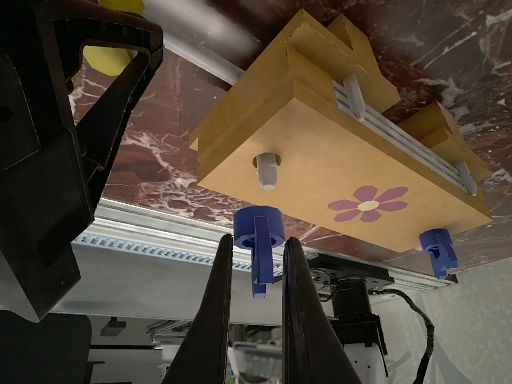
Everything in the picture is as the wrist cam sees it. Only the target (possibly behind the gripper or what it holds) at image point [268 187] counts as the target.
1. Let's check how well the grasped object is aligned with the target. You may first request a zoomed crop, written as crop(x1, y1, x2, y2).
crop(160, 150, 310, 300)
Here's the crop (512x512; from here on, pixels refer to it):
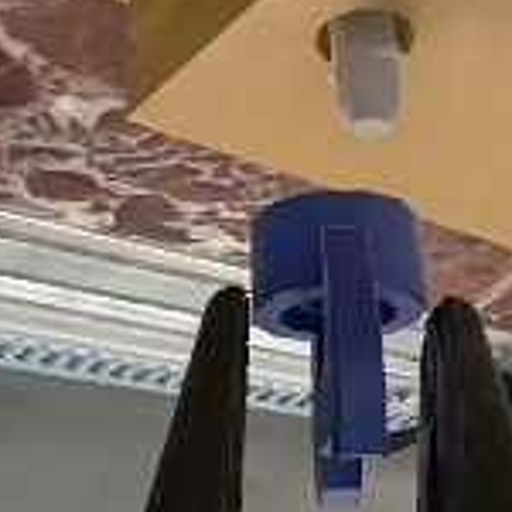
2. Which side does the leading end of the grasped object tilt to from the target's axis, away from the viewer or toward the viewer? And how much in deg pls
3° toward
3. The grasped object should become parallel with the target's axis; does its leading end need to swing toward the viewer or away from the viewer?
Away
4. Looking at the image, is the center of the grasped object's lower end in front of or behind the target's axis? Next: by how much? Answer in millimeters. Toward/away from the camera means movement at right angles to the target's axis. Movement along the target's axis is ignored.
4.3 mm in front
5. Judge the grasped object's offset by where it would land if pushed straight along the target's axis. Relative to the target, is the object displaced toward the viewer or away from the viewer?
Toward the viewer
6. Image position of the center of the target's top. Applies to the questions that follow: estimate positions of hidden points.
(370, 128)
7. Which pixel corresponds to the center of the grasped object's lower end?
(333, 222)
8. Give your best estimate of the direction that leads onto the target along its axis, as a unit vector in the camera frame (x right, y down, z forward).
[-0.05, -0.86, 0.51]
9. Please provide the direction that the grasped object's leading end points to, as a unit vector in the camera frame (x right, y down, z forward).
[-0.05, -0.89, 0.46]
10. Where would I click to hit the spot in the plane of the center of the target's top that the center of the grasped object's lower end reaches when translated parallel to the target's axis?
(326, 114)
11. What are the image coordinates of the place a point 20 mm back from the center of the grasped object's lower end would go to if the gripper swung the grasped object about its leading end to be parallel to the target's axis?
(343, 375)
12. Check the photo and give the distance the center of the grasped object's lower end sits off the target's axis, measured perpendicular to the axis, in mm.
7.2
